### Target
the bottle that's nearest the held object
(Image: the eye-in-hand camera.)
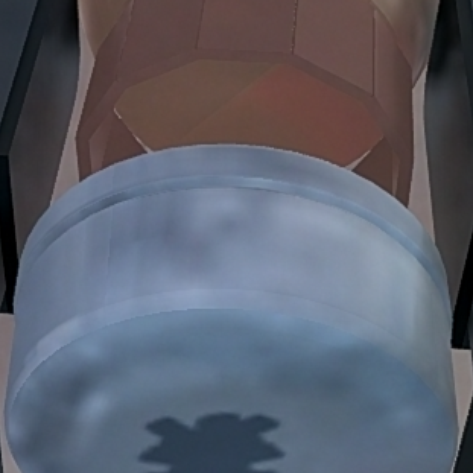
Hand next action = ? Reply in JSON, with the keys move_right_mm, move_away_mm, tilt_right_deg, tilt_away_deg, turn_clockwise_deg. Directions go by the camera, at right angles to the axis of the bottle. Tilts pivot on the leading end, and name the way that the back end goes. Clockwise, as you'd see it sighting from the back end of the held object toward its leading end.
{"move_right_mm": -0.4, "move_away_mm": -2.2, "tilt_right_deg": -3, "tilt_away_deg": 0, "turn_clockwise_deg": 0}
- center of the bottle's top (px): (242, 180)
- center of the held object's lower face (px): (231, 297)
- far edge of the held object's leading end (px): (215, 422)
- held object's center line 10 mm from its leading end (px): (227, 383)
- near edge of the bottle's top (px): (259, 48)
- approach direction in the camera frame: [0.12, -0.64, 0.76]
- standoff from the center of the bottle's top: 13.7 mm
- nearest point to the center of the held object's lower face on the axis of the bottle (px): (229, 281)
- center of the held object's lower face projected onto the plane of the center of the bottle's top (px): (244, 196)
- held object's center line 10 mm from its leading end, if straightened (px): (220, 382)
